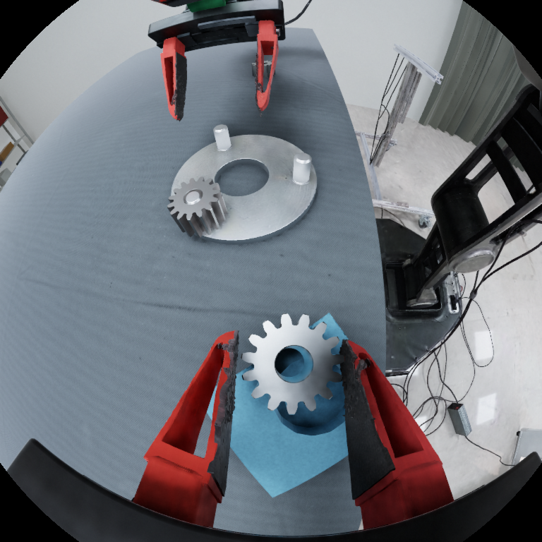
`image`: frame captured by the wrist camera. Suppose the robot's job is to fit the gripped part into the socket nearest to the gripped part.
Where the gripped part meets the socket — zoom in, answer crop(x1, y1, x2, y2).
crop(160, 250, 400, 490)
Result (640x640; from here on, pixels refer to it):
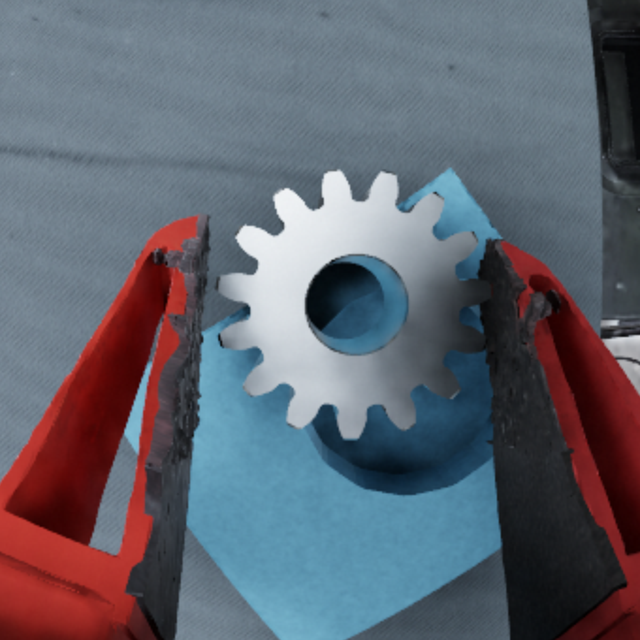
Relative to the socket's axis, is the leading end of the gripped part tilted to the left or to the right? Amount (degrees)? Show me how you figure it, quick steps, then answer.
Leading end at [344, 300]
20 mm back along its center line: [353, 303]
If it were straight, that would be at [350, 302]
The difference has a component of 3.4 px to the right
At about 6.36 px/mm, that's 3.4 / 6.36 = 0.5 mm
Its rear end leans asin(0.5 / 20) = 1° that way, so its leading end points to the left
Final answer: 1 deg left
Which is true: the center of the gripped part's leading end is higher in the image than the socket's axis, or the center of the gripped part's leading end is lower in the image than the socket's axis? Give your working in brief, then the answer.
Leading end at [344, 300], socket at [413, 392]
Gap along the axis ≈ 3.2 mm
Pushed straight in, it lands at [343, 300]
Its miss has a component of 94.5 px toward the top of the picture
Scale that way ≈ 4.96 px/mm
Offset = 94.5 / 4.96 = 19.1 mm
Final answer: higher
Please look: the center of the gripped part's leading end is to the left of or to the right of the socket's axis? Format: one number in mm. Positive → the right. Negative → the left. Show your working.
Leading end at [344, 300], socket at [413, 392]
Gap along the axis ≈ 3.2 mm
Pushed straight in, it lands at [343, 300]
Its miss has a component of 69.1 px to the left
Scale that way ≈ 5.14 px/mm
Offset = 69.1 / 5.14 = 13.4 mm
Final answer: -13.4
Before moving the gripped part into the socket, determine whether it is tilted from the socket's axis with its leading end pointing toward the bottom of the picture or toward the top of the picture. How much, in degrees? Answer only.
0 deg
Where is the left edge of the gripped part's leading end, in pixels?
[232, 300]
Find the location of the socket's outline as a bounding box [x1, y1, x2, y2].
[299, 283, 520, 494]
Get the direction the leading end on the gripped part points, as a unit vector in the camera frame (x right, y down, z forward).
[0.01, 0.37, 0.93]
